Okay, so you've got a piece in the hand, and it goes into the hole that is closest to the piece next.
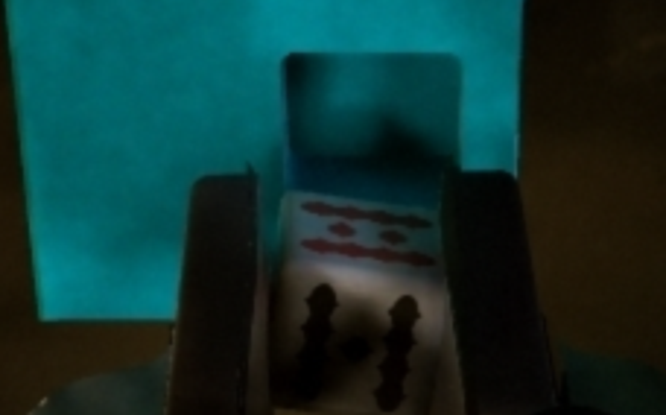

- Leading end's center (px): (353, 267)
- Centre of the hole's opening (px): (372, 131)
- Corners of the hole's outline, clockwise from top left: (279, 52), (464, 53), (460, 206), (283, 206)
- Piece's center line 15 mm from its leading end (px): (354, 345)
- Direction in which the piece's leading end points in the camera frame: [-0.06, -0.47, 0.88]
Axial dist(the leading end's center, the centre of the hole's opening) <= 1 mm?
No
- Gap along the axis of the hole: 10.0 mm
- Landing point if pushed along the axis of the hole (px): (354, 211)
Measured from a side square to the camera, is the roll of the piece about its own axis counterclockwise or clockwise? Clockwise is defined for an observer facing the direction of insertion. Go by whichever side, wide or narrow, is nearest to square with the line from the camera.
Clockwise
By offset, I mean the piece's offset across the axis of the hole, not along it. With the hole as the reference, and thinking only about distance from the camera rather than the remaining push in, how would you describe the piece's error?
Further from the camera than the target
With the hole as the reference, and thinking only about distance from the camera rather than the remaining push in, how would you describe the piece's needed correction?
Closer to the camera
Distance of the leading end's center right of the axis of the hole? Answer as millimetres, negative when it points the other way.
-1.7
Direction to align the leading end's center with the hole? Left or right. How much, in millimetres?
Right, 1.7 mm
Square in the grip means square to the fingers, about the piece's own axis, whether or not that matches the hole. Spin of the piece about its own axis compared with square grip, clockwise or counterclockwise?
Clockwise
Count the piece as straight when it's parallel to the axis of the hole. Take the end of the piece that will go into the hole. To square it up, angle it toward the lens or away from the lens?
Toward the lens
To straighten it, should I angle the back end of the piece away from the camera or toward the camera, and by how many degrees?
Away from the camera, 6 degrees
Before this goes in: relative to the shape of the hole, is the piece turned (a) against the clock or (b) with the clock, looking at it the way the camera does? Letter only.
b
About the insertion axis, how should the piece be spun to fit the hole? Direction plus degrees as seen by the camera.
CCW 10°
